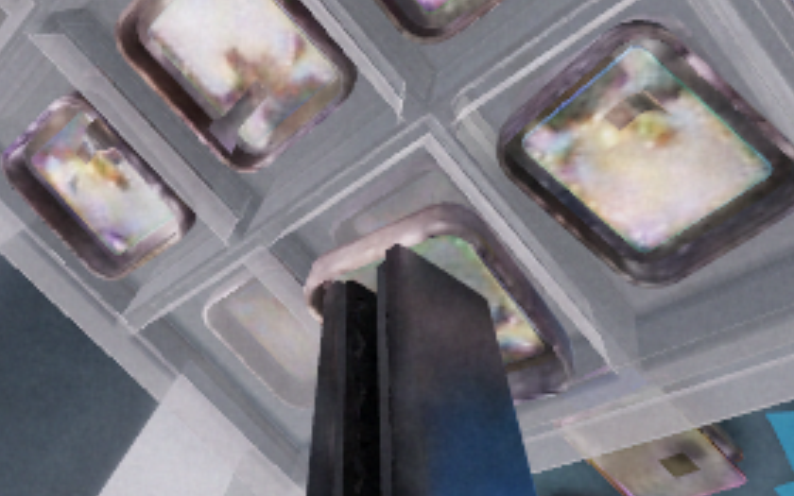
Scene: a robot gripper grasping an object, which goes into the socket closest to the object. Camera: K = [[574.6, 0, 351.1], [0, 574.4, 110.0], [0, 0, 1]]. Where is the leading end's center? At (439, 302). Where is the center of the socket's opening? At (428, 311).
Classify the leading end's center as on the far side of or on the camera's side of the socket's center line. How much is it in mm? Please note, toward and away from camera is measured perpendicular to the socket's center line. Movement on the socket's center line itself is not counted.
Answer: camera's side, 7.9 mm
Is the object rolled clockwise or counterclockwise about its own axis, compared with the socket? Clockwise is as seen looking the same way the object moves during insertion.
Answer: clockwise
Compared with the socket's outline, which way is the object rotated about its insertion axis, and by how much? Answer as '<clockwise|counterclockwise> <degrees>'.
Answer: clockwise 7
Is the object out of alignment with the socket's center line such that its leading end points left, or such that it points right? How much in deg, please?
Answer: left, 5°
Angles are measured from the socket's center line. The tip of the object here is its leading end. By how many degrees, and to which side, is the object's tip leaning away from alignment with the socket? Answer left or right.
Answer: 5 degrees, left
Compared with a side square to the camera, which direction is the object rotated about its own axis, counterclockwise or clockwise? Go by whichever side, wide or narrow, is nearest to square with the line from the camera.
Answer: counterclockwise
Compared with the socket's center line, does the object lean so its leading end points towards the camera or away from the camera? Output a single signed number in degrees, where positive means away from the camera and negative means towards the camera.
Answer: -5
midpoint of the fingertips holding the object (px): (407, 295)
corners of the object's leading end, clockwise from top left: (301, 258), (463, 186), (581, 347), (420, 392)
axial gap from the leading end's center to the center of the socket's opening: 5.4 mm
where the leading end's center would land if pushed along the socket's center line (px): (442, 285)
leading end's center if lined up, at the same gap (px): (424, 328)
